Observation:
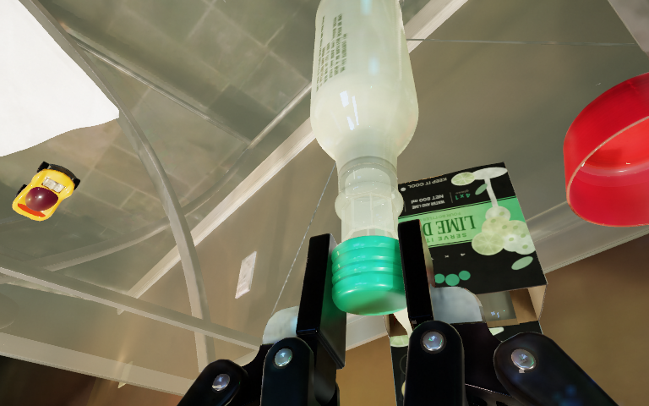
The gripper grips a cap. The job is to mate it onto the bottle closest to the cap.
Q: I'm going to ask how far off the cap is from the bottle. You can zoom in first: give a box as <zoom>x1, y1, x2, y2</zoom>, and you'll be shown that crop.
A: <zoom>270, 150, 450, 330</zoom>
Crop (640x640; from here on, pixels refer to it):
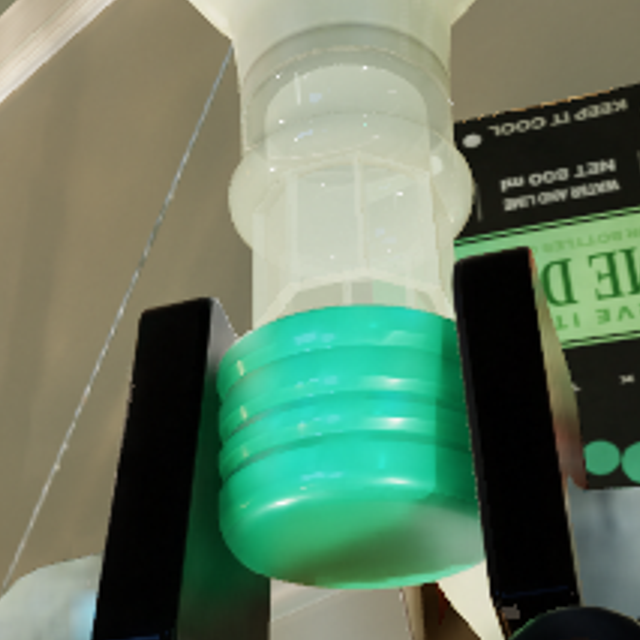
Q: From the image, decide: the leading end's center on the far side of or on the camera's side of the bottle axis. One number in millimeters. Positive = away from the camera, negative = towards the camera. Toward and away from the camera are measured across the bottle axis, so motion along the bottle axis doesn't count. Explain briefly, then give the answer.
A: Leading end at [354, 365], bottle at [357, 329]
Gap along the axis ≈ 7.0 mm
Pushed straight on, it lands at [351, 303]
Its miss has a component of 26.1 px towards the camera
Scale that way ≈ 5.89 px/mm
Offset = 26.1 / 5.89 = 4.4 mm
Final answer: -4.4
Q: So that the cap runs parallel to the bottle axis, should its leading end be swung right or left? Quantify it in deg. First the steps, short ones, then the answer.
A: Leading end at [354, 365]
10 mm back along its center line: [360, 466]
If it were straight, that would be at [359, 460]
The difference has a component of 0.7 px right
At about 11.3 px/mm, that's 0.7 / 11.3 = 0.1 mm
Its back end leans asin(0.1 / 10) = 1° that way, so its leading end points left
Final answer: 1° right
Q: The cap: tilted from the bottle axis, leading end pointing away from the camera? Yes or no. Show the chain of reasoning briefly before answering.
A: Leading end at [354, 365]
10 mm back along its center line: [360, 466]
If it were straight, that would be at [359, 460]
The difference has a component of 6.4 px away from the camera
At about 5.58 px/mm, that's 6.4 / 5.58 = 1.1 mm
Its back end leans asin(1.1 / 10) = 6° that way, so its leading end points towards the camera
Final answer: no
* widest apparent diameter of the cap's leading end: 278 px
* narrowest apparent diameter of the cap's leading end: 123 px
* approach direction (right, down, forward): [0.02, -0.77, 0.64]
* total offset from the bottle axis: 4.4 mm
